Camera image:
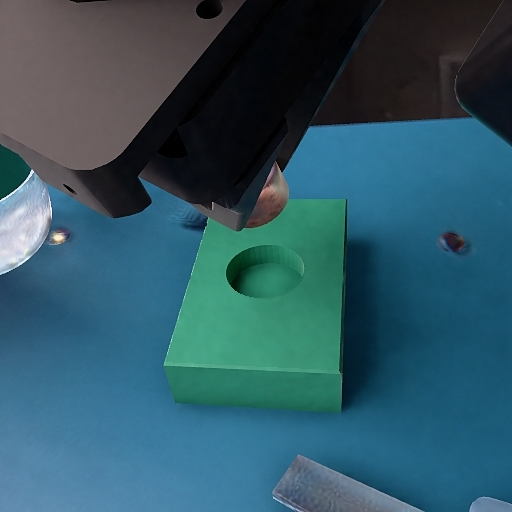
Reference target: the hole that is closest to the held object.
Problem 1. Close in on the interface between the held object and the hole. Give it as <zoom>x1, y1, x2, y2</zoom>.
<zoom>180, 150, 360, 330</zoom>
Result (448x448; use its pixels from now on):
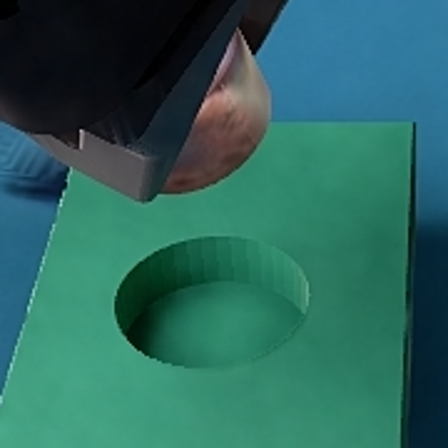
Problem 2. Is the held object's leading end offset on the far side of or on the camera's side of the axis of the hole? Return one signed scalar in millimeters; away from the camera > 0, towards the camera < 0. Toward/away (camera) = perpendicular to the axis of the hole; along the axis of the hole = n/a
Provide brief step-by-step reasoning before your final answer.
Bottom at [190, 123], hole at [211, 298]
Gap along the axis ≈ 30.4 mm
Pushed straight in, it lands at [210, 296]
Its miss has a component of 1.8 px away from the camera
Scale that way ≈ 4.8 px/mm
Offset = 1.8 / 4.8 = 0.4 mm
=> 0.4
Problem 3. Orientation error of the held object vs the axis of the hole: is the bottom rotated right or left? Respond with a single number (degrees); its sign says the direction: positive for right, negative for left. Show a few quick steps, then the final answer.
Bottom at [190, 123]
10 mm back along its center line: [164, 75]
If it were straight, that would be at [182, 58]
The difference has a component of 20.5 px left
At about 8.11 px/mm, that's 20.5 / 8.11 = 2.5 mm
Its tail end leans asin(2.5 / 10) = 14° that way, so its bottom points right
=> 14
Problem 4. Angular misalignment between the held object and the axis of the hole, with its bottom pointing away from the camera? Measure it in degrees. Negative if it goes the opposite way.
14
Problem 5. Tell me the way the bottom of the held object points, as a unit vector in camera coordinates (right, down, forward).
[0.32, 0.51, 0.80]
